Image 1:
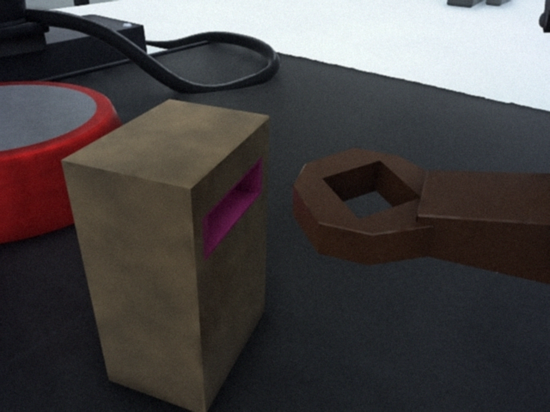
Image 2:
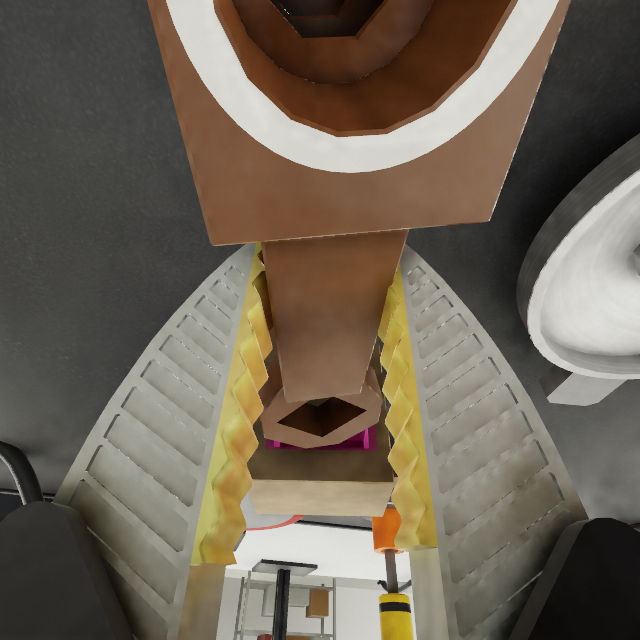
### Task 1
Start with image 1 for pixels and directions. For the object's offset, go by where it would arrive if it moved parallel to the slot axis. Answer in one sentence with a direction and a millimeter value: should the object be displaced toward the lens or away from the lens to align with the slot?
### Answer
It should be displaced 4 mm away from the lens.

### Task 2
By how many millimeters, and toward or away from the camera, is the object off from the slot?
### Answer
4 mm toward the camera.

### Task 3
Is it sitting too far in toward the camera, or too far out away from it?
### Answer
Too far in toward the camera

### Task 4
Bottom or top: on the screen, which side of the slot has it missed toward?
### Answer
top
